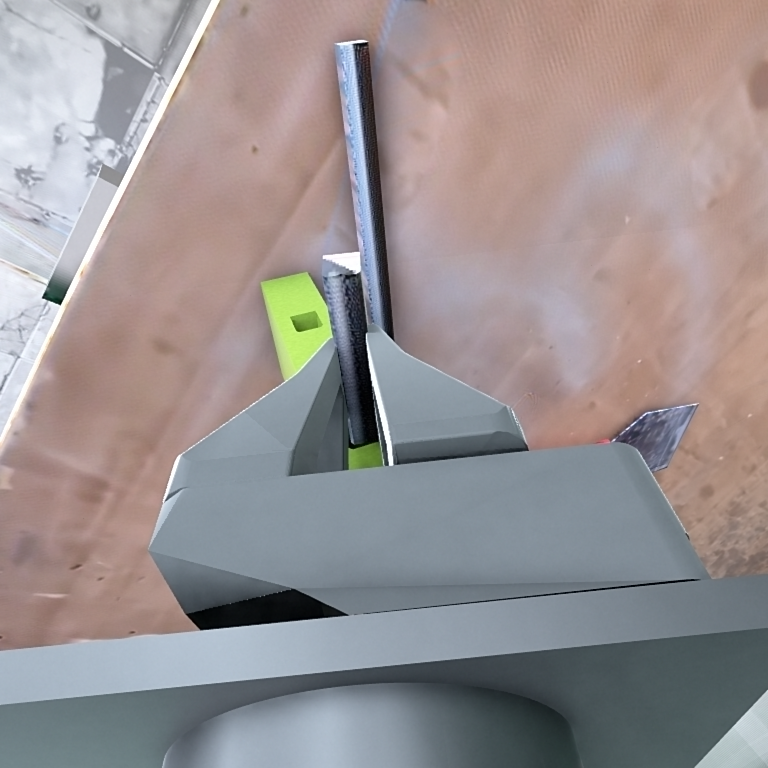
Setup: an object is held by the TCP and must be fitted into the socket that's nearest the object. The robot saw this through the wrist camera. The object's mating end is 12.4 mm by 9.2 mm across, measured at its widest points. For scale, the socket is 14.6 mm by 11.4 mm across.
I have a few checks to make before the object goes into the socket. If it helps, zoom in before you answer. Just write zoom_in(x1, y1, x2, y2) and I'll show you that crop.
zoom_in(290, 280, 480, 470)
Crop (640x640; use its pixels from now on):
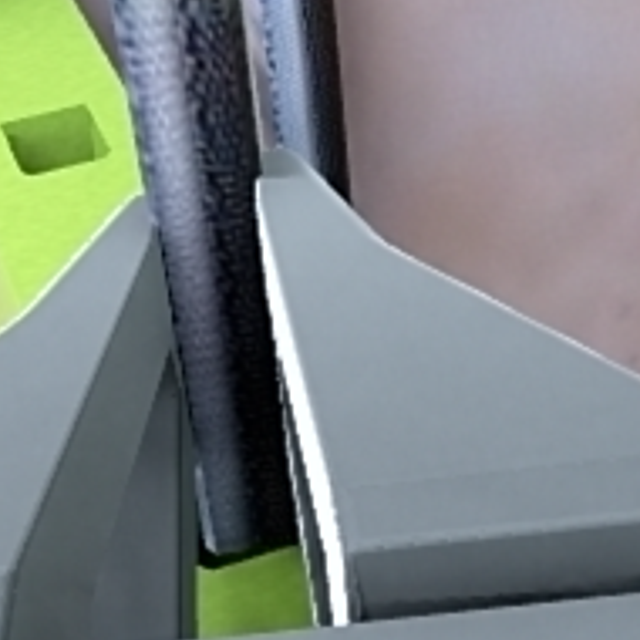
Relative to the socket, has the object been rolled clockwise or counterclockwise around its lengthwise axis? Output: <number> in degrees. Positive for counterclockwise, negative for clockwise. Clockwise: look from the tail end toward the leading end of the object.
-16
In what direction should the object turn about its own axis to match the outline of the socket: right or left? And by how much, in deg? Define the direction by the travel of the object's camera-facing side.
16° right
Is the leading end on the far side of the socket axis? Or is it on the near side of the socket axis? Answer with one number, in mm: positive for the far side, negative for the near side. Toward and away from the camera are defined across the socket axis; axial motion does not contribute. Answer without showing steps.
-1.5
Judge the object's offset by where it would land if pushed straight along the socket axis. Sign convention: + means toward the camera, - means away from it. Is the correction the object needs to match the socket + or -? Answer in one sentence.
The correction is -.
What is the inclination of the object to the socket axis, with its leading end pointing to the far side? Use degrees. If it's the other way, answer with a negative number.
1
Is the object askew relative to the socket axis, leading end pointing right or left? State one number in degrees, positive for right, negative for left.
1
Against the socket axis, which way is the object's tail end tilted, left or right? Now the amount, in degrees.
1° left
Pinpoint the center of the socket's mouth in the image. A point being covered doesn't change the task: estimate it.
[235, 506]
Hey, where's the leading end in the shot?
[255, 505]
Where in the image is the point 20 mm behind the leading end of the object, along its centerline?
[230, 336]
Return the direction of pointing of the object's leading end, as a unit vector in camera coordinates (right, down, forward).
[0.08, 0.78, 0.62]
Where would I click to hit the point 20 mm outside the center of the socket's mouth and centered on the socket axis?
[211, 335]
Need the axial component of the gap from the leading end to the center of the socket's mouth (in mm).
1.2
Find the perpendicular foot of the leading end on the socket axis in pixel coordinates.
[234, 497]
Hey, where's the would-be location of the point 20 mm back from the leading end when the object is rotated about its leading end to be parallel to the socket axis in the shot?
[232, 332]
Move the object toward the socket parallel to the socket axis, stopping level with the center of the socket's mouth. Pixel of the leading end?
[256, 514]
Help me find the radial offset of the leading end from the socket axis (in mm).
2.4
